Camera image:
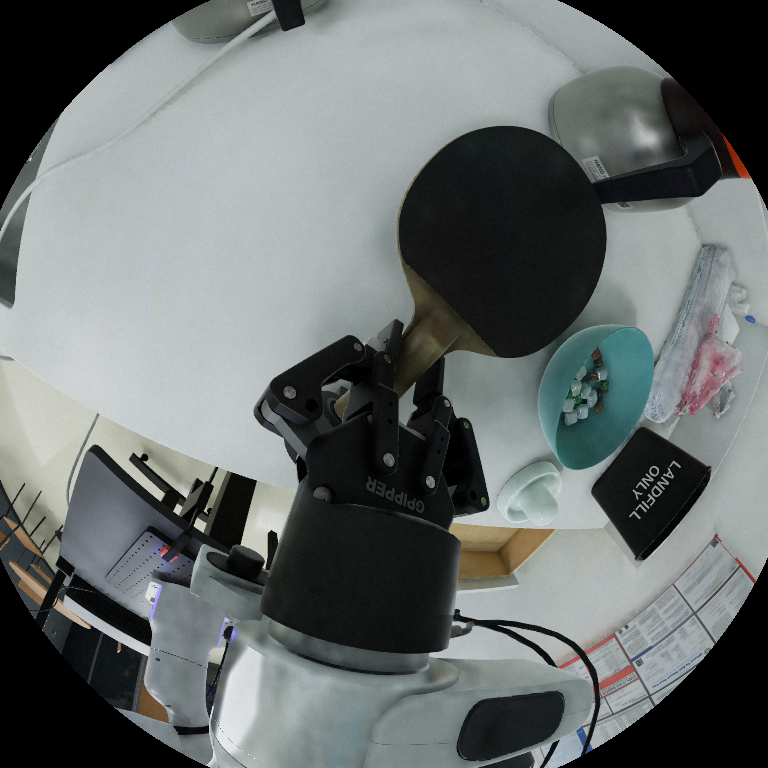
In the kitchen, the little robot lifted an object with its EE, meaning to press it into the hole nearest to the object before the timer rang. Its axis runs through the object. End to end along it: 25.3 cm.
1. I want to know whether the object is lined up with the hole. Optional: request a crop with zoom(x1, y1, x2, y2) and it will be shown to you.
zoom(230, 300, 450, 520)
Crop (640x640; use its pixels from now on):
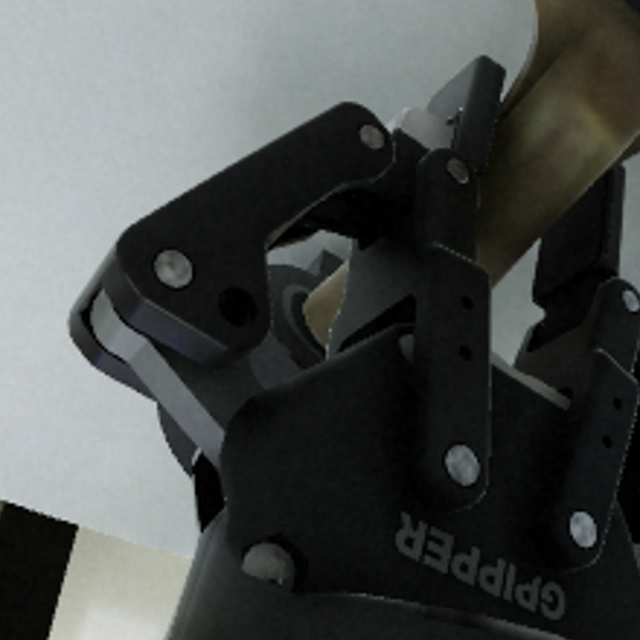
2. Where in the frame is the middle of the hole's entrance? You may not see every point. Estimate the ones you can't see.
[348, 344]
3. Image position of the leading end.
[354, 347]
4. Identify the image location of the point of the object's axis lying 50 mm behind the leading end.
[493, 198]
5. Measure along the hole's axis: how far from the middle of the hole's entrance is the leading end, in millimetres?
3.6 mm
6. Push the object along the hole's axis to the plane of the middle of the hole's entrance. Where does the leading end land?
[345, 357]
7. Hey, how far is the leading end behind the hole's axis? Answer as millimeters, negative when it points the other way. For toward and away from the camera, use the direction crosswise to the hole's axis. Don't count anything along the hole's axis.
-7.6
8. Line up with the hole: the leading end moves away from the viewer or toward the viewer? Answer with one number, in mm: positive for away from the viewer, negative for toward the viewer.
7.6
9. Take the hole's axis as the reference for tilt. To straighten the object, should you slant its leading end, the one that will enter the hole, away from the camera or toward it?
toward
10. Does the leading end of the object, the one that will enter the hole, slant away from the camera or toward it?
away
